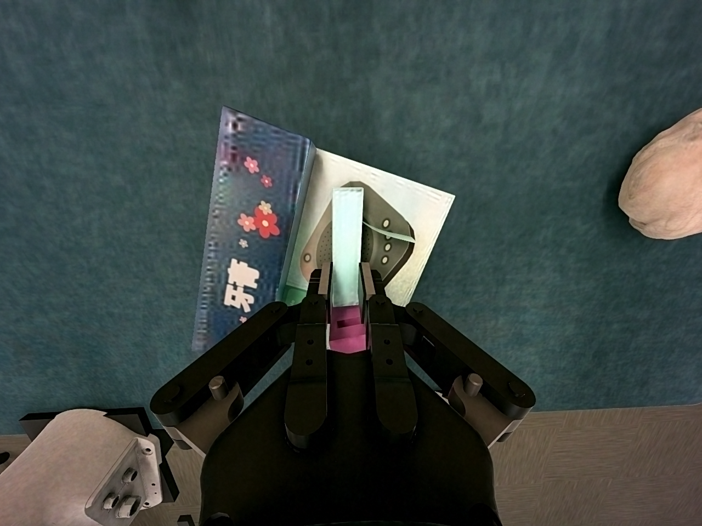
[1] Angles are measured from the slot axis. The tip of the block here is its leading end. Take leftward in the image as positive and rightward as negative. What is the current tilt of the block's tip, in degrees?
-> 11.5°

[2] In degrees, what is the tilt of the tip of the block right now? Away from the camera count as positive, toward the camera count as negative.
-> +2.3°

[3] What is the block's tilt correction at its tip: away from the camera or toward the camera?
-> The tip needs 2.3° toward the camera.

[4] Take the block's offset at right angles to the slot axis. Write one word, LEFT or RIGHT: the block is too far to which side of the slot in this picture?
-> LEFT

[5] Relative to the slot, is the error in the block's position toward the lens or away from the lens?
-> Away from the lens
